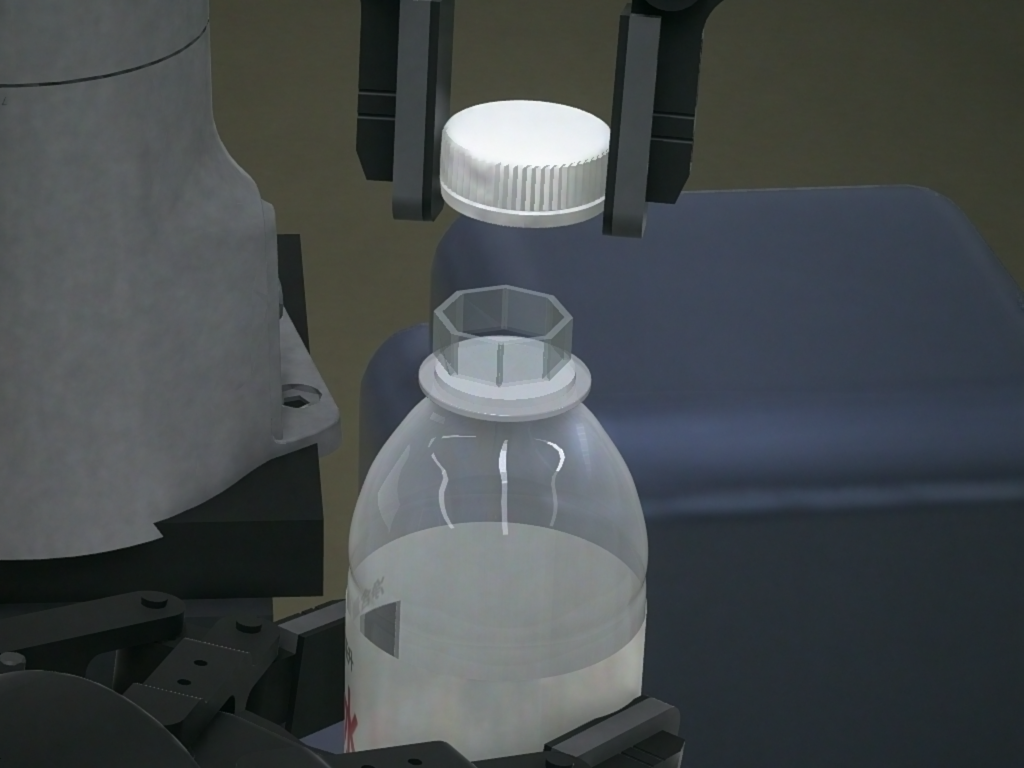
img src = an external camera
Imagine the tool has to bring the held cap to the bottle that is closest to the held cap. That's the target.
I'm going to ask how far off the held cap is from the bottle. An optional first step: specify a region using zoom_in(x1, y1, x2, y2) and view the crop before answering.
zoom_in(400, 80, 720, 400)
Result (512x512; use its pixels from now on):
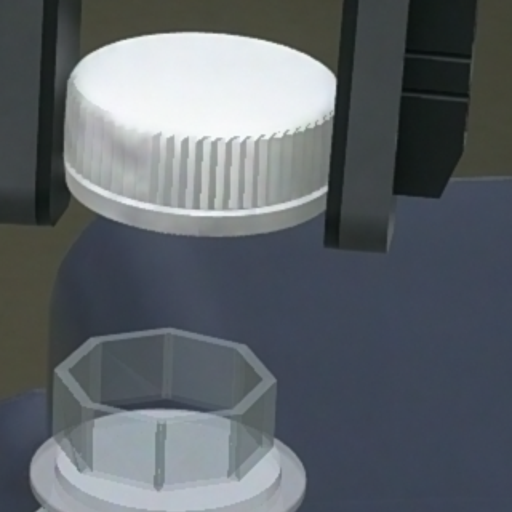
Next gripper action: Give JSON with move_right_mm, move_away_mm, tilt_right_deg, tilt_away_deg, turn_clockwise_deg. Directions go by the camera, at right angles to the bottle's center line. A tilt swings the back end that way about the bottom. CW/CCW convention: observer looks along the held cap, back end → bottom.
{"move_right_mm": -3.1, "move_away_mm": 3.0, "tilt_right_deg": -1, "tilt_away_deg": -1, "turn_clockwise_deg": 0}
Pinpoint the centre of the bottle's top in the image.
x=164, y=375
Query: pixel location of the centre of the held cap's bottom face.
x=200, y=183
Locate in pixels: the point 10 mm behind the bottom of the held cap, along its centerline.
x=205, y=96
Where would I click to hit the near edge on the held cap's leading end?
x=199, y=237
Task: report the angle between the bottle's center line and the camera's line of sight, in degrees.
64.0°
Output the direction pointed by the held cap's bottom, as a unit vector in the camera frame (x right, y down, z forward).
[-0.05, 0.89, 0.45]
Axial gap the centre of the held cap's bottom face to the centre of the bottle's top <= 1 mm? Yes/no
No
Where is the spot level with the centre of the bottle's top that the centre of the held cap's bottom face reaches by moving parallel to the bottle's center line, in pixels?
x=192, y=388
